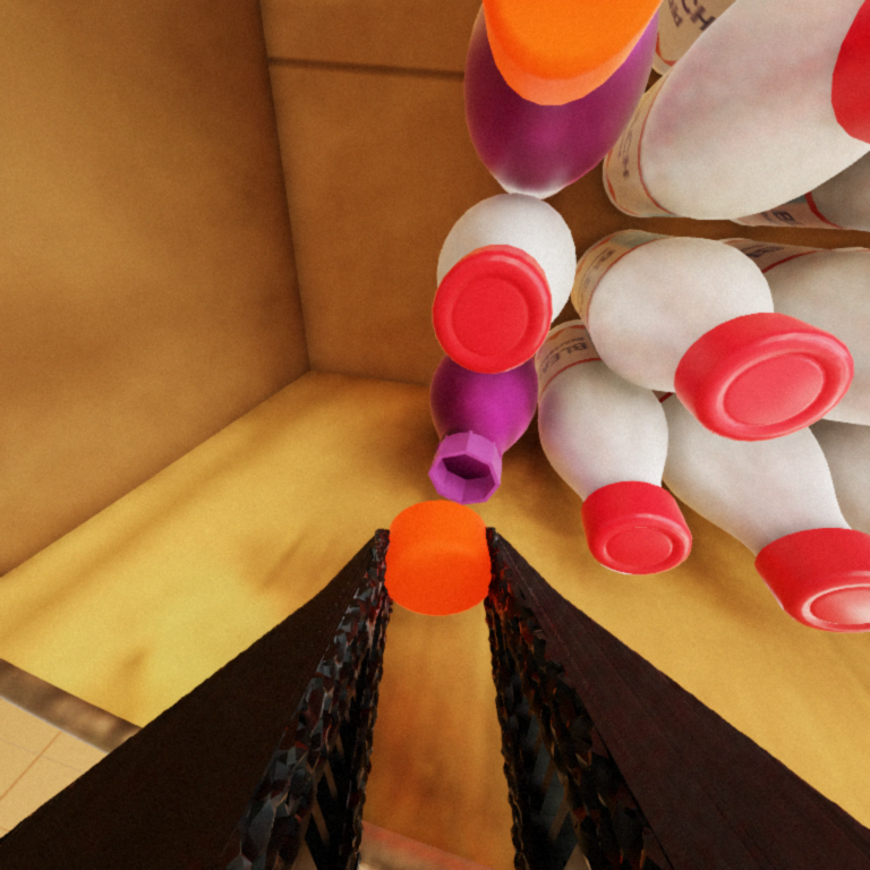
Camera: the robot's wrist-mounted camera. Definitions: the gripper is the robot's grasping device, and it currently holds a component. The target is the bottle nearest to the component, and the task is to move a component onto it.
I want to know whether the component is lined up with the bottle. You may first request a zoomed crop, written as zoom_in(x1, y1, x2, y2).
zoom_in(330, 400, 550, 620)
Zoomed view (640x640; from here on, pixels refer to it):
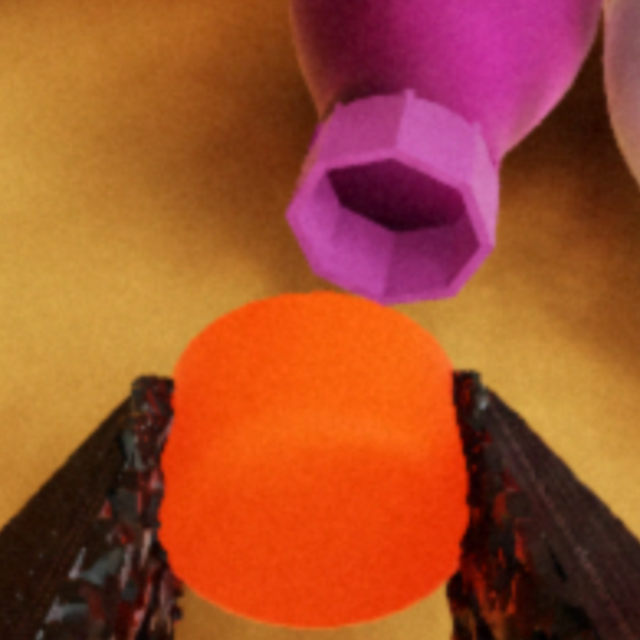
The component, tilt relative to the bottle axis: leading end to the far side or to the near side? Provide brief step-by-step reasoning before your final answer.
If it were straight, the component would be seen about 53° from end-on
It's seen about 47° from end-on
Its tail end leans 53 - 47 = 6° to the near side, so its leading end points to the far side
So: Far side
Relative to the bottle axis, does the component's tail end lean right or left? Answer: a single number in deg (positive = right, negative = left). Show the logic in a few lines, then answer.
Leading end at (313, 405)
10 mm back along its center line: (314, 487)
If it were straight, that would be at (291, 490)
The difference has a component of 21.5 px right
At about 10.63 px/mm, that's 21.5 / 10.63 = 2.0 mm
Its tail end leans asin(2.0 / 10) = 12° that way, so its leading end points left
So: +12
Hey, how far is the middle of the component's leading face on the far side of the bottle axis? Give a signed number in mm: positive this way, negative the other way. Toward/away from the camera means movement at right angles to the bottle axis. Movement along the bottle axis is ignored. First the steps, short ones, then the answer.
Leading end at (313, 405), bottle at (387, 231)
Gap along the axis ≈ 22.5 mm
Pushed straight on, it lands at (353, 257)
Its miss has a component of 33.5 px to the far side
Scale that way ≈ 6.12 px/mm
Offset = 33.5 / 6.12 = 5.5 mm
So: +5.5
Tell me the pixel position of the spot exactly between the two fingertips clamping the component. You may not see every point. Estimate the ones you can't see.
(313, 427)
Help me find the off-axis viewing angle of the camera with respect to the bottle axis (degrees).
42
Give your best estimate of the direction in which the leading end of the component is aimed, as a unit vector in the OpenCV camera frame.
[0.00, -0.49, 0.87]
